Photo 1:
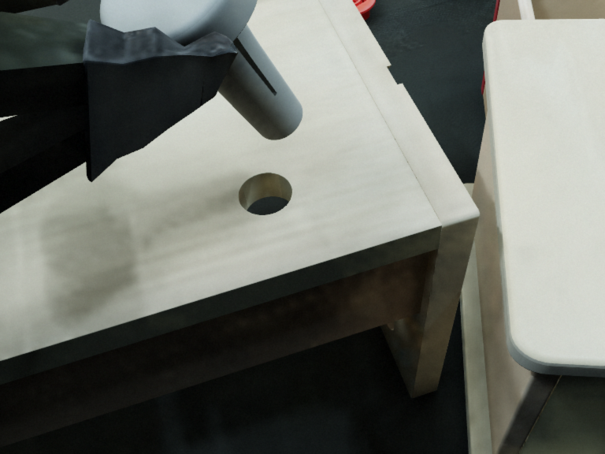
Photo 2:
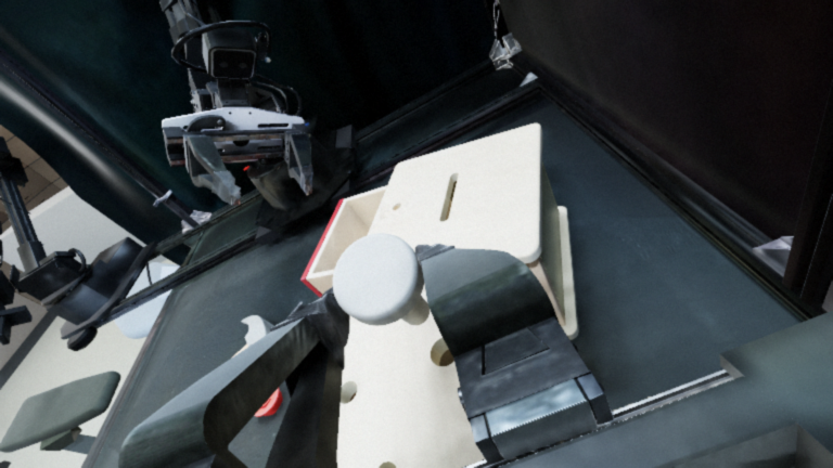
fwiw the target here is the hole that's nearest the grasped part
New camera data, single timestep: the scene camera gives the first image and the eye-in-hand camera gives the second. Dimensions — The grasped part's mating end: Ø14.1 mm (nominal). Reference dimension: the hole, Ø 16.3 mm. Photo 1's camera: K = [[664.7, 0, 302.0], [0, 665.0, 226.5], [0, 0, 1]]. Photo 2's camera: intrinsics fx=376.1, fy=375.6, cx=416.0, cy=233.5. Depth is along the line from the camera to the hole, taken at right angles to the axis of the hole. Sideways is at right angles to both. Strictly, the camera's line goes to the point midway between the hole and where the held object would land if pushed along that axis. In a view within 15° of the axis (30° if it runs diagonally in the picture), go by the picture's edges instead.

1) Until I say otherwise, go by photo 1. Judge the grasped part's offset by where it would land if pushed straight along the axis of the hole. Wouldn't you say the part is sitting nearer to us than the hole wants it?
No
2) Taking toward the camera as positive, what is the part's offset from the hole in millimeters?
-2.6 mm
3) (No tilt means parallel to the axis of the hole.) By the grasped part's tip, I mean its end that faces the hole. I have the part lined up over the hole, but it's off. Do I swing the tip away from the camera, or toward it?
Toward the camera.
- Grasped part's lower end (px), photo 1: (280, 118)
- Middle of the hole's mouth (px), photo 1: (265, 193)
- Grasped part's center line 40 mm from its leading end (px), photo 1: (203, 26)
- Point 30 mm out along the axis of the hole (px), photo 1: (250, 122)
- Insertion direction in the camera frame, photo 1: [0.09, 0.59, 0.80]
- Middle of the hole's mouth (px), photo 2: (444, 351)
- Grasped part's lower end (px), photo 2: (416, 311)
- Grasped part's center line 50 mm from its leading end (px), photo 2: (378, 278)
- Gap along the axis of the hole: 26.9 mm
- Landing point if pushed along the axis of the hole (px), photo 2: (439, 338)
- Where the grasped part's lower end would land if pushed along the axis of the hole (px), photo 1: (290, 182)
